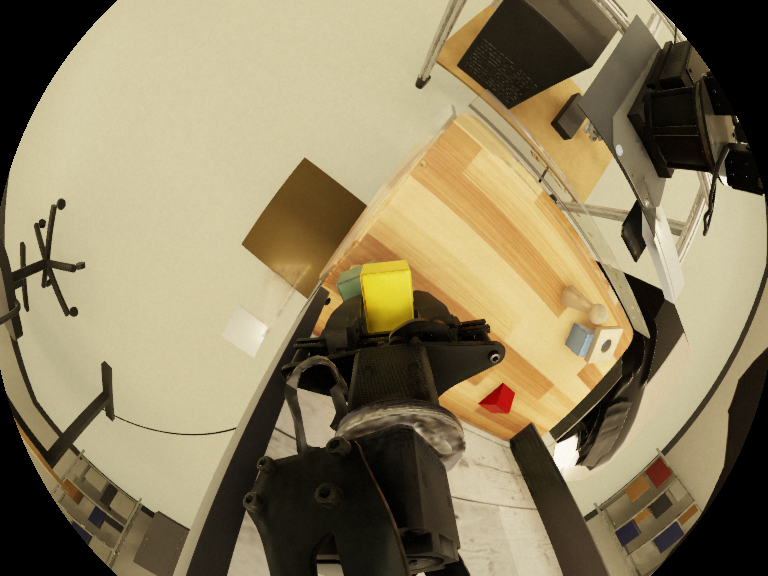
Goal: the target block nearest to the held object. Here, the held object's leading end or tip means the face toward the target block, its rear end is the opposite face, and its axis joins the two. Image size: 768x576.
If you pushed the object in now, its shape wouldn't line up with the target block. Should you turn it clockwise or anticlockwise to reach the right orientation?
Turn it anticlockwise.
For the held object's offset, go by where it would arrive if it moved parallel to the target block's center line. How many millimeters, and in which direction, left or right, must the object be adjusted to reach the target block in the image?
17.8 mm, left
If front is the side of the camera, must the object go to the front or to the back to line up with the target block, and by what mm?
To the front, 5.5 mm.
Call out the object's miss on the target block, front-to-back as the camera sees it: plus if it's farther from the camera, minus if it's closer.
+5.5 mm
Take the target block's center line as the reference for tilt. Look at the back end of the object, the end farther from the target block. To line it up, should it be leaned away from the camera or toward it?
Away
